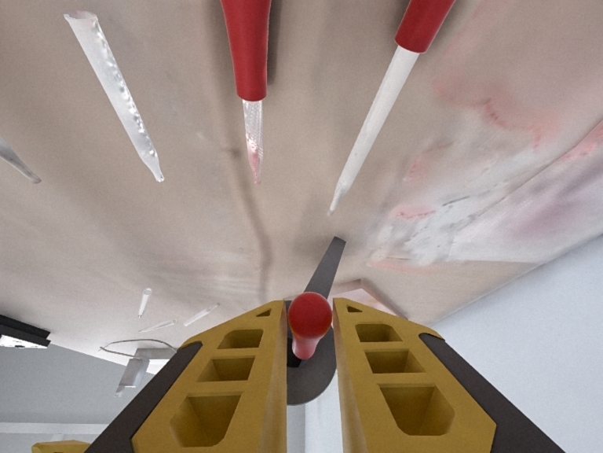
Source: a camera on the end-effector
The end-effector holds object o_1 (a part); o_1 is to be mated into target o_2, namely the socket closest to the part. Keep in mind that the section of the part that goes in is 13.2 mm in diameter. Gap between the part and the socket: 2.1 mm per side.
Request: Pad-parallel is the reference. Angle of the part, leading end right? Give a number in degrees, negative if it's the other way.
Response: -6

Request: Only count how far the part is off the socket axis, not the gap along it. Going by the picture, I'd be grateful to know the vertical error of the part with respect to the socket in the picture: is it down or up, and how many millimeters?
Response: Down, 1.2 mm

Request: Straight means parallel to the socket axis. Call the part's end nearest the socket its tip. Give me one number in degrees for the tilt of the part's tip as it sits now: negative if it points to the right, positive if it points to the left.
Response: -7°

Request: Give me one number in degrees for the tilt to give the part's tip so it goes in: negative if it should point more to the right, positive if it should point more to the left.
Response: +7°

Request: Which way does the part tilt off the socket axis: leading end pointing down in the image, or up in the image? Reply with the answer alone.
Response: down

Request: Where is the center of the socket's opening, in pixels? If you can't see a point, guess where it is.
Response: (293, 346)

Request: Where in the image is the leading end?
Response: (303, 346)

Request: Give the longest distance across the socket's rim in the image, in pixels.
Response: 41

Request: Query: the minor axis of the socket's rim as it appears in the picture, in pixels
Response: 37

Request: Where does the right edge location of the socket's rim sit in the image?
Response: (311, 346)

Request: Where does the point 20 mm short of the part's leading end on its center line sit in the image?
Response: (307, 329)

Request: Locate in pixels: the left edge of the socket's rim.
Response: (275, 345)

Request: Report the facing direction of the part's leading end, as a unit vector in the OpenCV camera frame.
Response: [-0.06, 0.71, 0.70]

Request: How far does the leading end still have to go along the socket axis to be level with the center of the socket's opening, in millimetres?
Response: Unclear when looking along the axis: probably 0 to 10 mm. A side view would settle it.

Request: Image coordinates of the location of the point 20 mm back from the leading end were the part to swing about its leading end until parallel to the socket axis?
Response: (313, 336)

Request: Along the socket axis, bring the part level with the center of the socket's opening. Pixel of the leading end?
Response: (301, 349)
